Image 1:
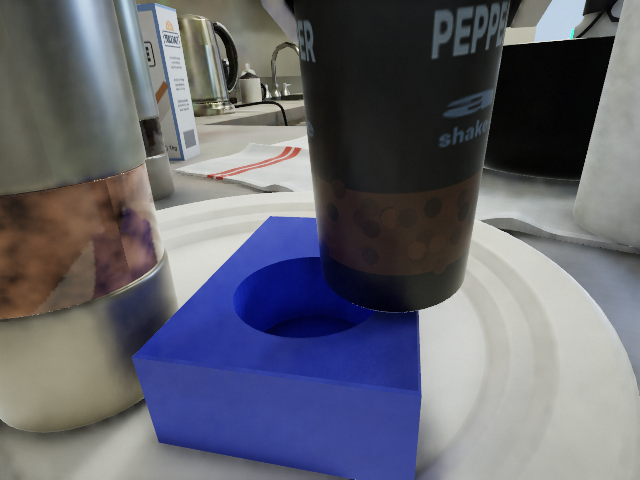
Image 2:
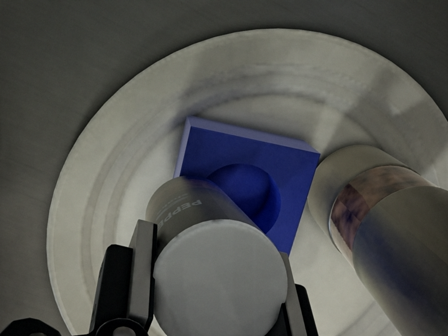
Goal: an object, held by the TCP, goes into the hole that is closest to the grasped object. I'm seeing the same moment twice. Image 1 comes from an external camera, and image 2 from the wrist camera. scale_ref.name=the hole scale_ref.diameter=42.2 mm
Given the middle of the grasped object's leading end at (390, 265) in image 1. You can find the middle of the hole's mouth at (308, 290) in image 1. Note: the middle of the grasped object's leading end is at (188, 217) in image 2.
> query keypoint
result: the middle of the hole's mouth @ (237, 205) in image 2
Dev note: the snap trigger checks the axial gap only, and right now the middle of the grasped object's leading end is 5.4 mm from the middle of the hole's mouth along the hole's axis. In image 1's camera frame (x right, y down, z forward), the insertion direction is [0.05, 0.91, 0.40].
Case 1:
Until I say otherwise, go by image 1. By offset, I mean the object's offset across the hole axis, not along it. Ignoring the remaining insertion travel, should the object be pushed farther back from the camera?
No.

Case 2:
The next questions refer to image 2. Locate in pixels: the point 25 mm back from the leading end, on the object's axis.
(195, 232)

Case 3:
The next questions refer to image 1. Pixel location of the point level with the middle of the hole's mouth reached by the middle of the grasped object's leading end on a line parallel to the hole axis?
(390, 281)

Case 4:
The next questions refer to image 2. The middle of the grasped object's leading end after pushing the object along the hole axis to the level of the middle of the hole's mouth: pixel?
(187, 213)

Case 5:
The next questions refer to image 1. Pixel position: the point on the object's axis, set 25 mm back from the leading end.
(392, 185)

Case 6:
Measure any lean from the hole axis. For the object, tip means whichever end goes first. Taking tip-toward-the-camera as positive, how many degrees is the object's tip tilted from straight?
-9 degrees

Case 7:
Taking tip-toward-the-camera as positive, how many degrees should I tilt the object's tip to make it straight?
9 degrees

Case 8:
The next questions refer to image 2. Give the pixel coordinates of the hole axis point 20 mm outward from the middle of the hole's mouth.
(245, 222)

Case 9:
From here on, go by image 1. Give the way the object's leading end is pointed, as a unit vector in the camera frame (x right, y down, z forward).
[0.09, 0.83, 0.54]

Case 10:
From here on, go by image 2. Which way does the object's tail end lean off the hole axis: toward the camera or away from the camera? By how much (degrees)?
8 deg toward

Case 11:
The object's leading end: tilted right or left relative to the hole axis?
Left

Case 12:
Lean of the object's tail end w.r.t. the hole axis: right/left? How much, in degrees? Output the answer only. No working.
5 deg right

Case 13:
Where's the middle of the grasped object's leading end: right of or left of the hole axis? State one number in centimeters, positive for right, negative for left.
-2.37

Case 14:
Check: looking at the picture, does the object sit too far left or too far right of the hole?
Too far left
